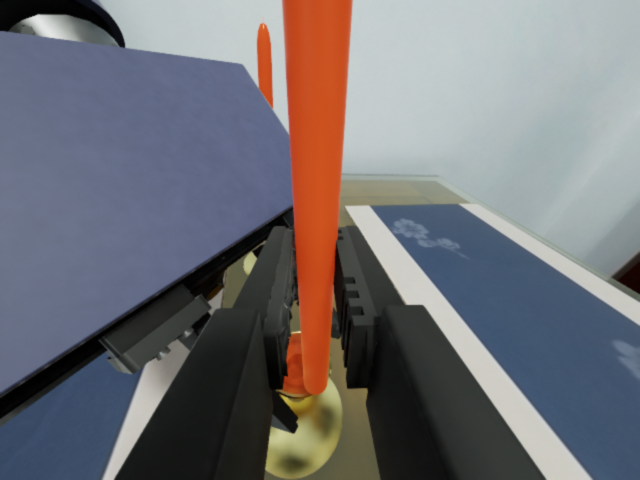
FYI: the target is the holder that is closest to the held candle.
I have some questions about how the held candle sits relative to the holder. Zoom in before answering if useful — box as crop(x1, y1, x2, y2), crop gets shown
crop(170, 270, 380, 480)
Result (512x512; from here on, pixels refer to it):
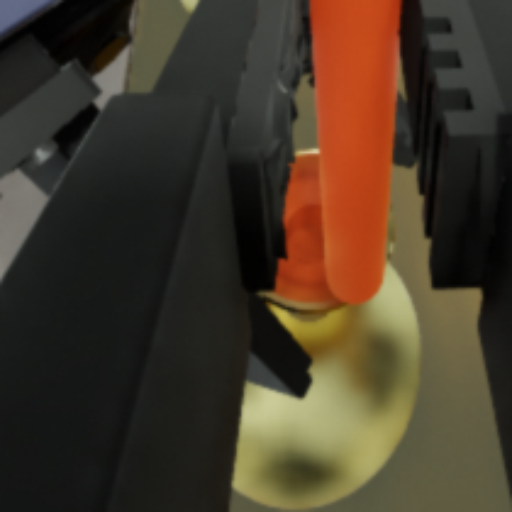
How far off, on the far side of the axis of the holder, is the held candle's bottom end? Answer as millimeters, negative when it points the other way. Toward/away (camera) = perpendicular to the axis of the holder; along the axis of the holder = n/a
-10.0
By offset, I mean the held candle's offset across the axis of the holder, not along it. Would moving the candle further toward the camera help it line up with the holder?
No
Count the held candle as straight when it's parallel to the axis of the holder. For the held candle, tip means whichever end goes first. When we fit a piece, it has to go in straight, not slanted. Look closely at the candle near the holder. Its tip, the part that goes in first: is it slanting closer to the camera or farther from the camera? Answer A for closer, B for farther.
B
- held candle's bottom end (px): (355, 273)
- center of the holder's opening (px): (314, 219)
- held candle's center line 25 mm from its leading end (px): (355, 211)
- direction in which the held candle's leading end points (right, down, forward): [-0.01, 0.80, 0.59]
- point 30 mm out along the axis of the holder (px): (320, 136)
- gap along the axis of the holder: 0.5 mm
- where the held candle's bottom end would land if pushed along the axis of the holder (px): (355, 275)
